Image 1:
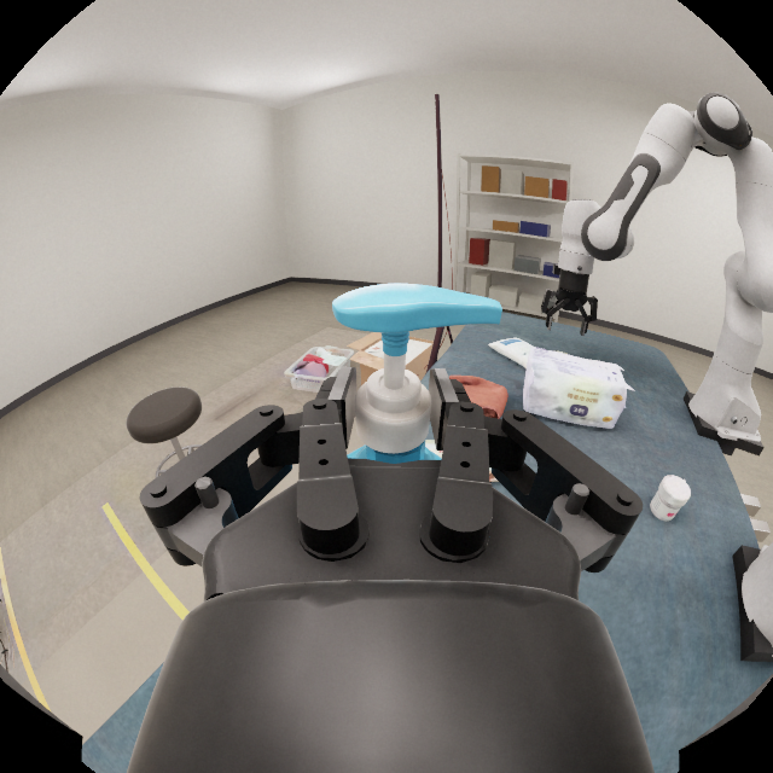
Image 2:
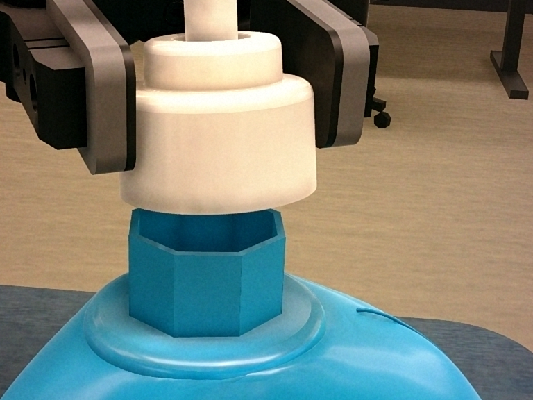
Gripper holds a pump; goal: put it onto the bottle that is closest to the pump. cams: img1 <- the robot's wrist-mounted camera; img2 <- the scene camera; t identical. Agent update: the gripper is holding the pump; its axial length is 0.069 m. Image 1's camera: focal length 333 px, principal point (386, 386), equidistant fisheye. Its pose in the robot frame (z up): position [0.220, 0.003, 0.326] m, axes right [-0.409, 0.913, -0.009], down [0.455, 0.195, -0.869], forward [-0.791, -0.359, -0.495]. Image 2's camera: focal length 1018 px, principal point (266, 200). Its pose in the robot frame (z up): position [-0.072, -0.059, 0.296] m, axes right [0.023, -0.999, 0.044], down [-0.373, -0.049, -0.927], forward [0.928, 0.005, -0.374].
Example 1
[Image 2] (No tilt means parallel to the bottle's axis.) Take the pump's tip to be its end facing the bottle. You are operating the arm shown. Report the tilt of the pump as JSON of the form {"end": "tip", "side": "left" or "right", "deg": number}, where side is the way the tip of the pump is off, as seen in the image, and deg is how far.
{"end": "tip", "side": "right", "deg": 4.0}
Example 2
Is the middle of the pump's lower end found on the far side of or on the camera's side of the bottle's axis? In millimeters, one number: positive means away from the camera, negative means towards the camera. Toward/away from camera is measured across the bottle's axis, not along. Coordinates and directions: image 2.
0.1
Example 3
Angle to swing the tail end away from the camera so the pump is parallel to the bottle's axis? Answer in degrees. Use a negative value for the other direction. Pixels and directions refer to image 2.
-7.2
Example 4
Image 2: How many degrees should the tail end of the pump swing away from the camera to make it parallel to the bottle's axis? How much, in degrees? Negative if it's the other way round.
-7.2
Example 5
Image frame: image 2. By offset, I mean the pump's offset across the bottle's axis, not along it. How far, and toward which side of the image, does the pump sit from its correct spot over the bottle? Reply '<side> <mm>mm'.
right 1.9mm
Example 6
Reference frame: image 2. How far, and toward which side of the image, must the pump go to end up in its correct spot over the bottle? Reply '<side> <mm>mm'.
left 1.9mm
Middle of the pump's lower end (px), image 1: (392, 425)
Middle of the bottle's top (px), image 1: (396, 437)
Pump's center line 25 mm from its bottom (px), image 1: (393, 385)
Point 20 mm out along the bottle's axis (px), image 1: (396, 403)
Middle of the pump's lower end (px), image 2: (218, 188)
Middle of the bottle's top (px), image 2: (207, 222)
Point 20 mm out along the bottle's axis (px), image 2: (209, 118)
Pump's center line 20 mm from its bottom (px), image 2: (213, 77)
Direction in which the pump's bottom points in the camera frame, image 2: [0.03, 0.97, 0.26]
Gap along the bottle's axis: 6.9 mm
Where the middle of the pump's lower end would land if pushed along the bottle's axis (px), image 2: (217, 222)
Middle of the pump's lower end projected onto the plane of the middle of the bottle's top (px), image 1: (392, 436)
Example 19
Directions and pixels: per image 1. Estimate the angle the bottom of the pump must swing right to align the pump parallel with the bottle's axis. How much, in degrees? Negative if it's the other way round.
1.4
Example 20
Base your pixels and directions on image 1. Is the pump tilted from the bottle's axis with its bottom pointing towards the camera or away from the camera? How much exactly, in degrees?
8.1 degrees away
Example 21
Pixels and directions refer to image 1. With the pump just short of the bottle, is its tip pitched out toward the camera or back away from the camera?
Back away from the camera
